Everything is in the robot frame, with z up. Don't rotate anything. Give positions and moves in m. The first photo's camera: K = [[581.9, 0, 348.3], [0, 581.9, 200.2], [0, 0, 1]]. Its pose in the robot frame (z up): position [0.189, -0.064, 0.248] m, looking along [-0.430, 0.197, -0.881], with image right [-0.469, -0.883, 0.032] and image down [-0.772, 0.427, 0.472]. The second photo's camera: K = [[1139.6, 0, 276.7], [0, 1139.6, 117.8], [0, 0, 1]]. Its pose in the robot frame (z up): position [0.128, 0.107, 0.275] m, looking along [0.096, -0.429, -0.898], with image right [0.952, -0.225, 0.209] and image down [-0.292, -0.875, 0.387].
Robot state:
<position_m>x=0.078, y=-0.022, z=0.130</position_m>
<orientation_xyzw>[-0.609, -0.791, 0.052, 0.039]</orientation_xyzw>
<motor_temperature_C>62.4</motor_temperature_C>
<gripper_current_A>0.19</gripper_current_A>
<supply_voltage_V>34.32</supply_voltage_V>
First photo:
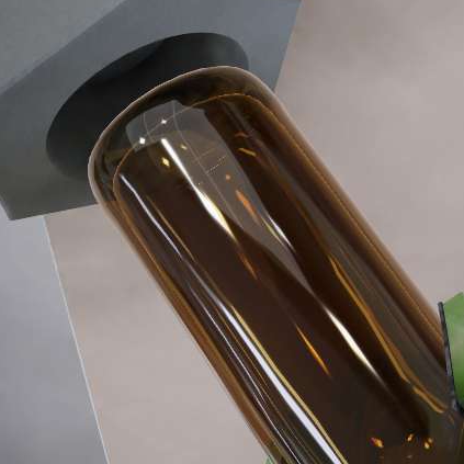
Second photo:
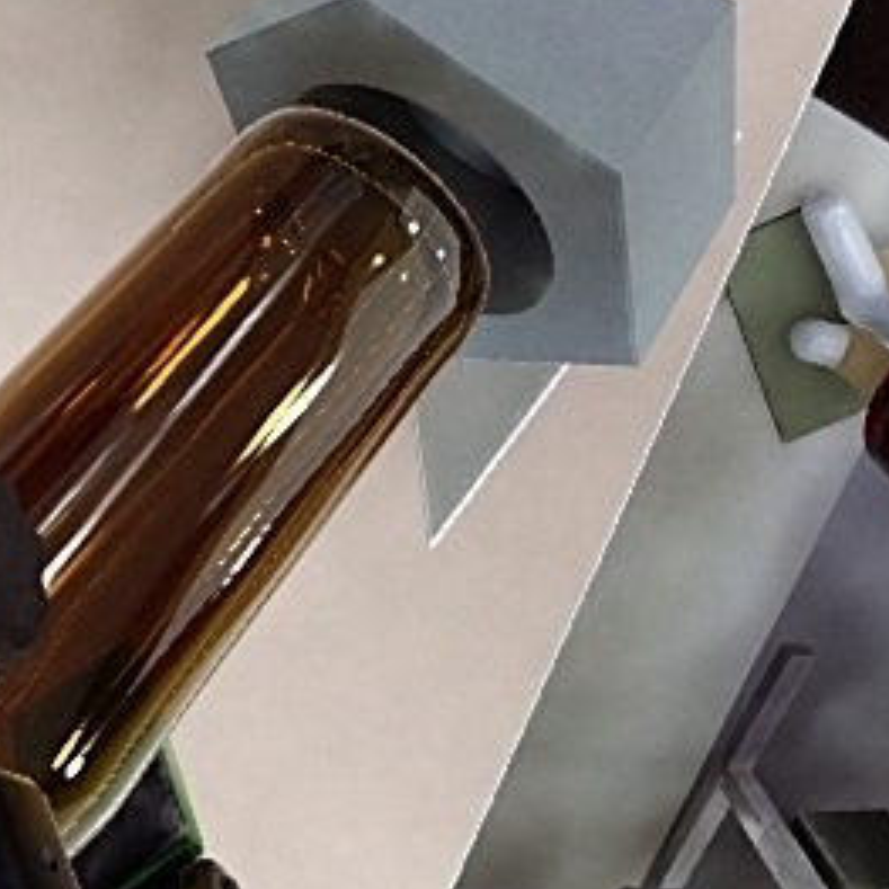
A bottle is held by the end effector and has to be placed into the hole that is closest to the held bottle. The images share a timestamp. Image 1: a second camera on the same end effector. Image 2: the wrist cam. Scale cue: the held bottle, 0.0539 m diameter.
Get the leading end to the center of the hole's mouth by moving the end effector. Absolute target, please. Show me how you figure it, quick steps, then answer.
Now at x=0.078, y=-0.022, z=0.130
Move by x=0.006, y=0.000, z=0.004
x: 0.078 + 0.006 = 0.084
y: -0.022 + 0.000 = -0.022
z: 0.130 + 0.004 = 0.134
So: x=0.084, y=-0.022, z=0.134
